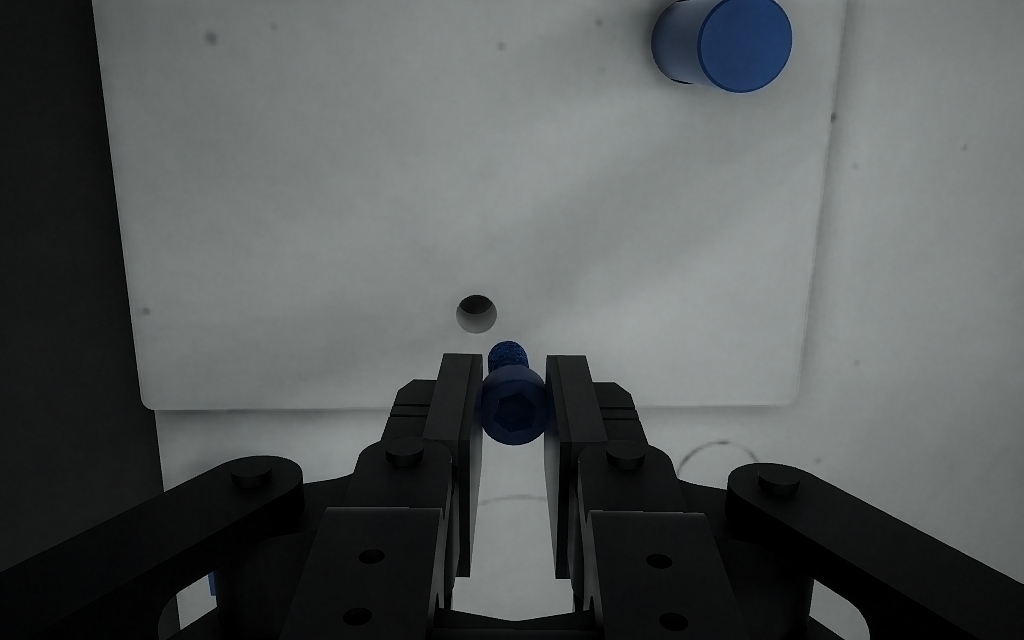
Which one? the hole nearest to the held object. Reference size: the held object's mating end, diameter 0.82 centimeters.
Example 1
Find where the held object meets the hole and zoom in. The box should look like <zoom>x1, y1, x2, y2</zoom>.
<zoom>400, 250, 590, 440</zoom>
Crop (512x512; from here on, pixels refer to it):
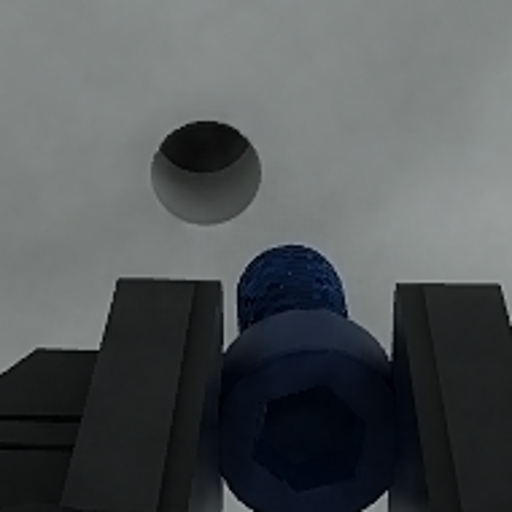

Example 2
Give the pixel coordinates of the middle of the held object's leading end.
[289, 295]

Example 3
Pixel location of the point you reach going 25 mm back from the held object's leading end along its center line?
[307, 425]

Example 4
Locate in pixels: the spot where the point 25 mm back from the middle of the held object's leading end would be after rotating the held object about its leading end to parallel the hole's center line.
[309, 429]

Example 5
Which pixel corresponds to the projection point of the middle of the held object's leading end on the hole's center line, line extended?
[210, 249]

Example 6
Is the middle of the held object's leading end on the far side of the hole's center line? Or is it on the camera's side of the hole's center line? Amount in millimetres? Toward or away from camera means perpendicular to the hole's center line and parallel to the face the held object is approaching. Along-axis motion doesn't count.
Far side, 4 mm

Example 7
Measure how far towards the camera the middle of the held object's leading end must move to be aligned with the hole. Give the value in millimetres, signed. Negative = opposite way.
4

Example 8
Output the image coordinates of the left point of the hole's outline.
[152, 179]

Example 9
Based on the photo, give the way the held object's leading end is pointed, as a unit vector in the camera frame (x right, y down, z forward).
[-0.05, -0.30, 0.95]

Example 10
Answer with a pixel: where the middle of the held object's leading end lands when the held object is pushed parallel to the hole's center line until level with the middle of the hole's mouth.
[278, 216]

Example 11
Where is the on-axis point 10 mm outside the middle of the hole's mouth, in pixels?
[208, 212]

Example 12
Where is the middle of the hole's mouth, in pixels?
[206, 173]
